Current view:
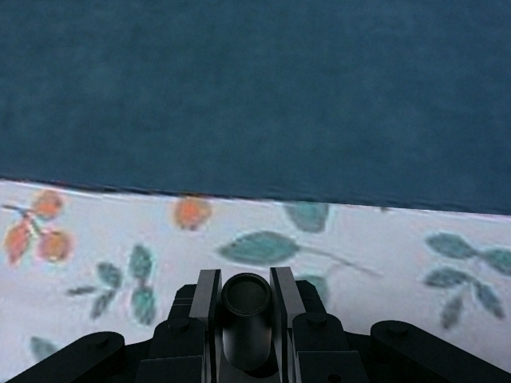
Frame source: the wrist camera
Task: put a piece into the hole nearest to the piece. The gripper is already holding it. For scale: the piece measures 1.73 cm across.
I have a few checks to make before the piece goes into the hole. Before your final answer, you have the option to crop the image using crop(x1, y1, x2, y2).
crop(160, 173, 370, 383)
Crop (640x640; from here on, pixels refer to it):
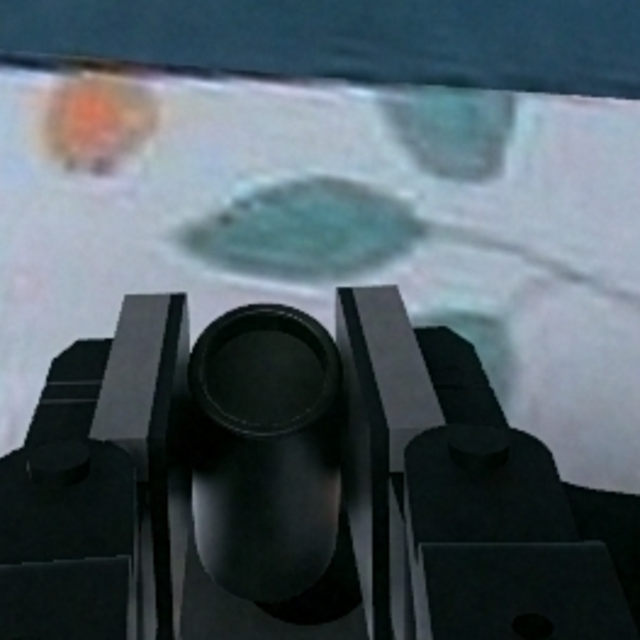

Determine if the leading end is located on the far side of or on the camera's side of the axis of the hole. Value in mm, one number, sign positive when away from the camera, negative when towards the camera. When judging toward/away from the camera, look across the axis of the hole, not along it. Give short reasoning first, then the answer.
Leading end at (266, 533), hole at (306, 558)
Gap along the axis ≈ 8.2 mm
Pushed straight in, it lands at (265, 570)
Its miss has a component of 13.4 px towards the camera
Scale that way ≈ 7.12 px/mm
Offset = 13.4 / 7.12 = 1.9 mm
=> -1.9

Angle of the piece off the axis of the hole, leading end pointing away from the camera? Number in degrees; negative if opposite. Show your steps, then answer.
If it were straight, the piece would be seen about 33° from end-on
It's seen about 24° from end-on
Its tail end leans 33 - 24 = 9° towards the camera, so its leading end points away from the camera
=> 9

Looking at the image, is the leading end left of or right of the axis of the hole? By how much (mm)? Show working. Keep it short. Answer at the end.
Leading end at (266, 533), hole at (306, 558)
Gap along the axis ≈ 8.2 mm
Pushed straight in, it lands at (265, 570)
Its miss has a component of 40.5 px left
Scale that way ≈ 7.85 px/mm
Offset = 40.5 / 7.85 = 5.2 mm
=> left, 5.2 mm

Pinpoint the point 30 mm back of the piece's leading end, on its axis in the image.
(265, 412)

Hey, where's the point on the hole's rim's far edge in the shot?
(307, 497)

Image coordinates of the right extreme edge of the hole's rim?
(377, 561)

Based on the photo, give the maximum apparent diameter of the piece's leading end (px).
141 px

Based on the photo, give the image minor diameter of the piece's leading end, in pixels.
135 px

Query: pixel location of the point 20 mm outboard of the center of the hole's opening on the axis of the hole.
(311, 464)

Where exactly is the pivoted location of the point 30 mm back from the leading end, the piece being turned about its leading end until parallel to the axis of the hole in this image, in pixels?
(269, 377)

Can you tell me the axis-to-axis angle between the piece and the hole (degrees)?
8 degrees
